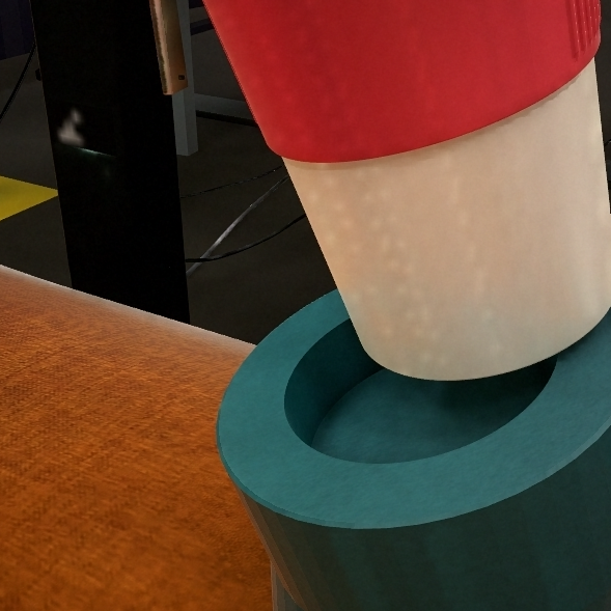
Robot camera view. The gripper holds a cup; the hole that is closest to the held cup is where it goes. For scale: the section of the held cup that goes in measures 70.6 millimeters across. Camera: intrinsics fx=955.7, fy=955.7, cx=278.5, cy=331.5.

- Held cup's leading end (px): (483, 302)
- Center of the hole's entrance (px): (415, 366)
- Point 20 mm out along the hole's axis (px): (394, 303)
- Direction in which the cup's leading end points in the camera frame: [0.32, 0.81, 0.50]
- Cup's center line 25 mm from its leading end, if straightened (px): (461, 221)
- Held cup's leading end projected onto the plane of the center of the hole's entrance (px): (485, 310)
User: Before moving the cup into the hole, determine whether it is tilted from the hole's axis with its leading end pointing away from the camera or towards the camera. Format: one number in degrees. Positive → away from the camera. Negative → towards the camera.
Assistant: -1
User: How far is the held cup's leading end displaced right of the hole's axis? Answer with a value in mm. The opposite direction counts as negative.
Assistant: 21
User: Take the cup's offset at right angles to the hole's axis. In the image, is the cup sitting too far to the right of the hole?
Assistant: Yes
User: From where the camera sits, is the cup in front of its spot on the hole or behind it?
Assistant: behind
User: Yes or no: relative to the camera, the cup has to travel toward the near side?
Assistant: Yes
